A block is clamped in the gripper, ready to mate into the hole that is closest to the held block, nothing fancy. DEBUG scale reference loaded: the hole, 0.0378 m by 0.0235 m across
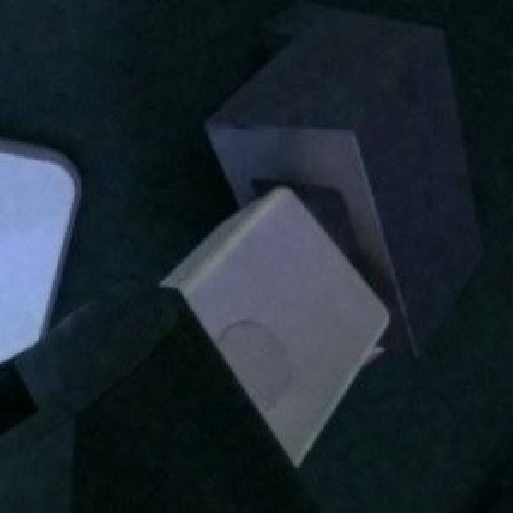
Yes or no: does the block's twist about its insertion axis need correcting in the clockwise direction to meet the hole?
Yes
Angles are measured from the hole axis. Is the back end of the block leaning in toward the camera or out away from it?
toward
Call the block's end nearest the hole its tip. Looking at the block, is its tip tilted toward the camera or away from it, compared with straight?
away
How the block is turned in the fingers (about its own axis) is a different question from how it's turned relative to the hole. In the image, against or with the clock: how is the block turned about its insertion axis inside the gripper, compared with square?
against the clock
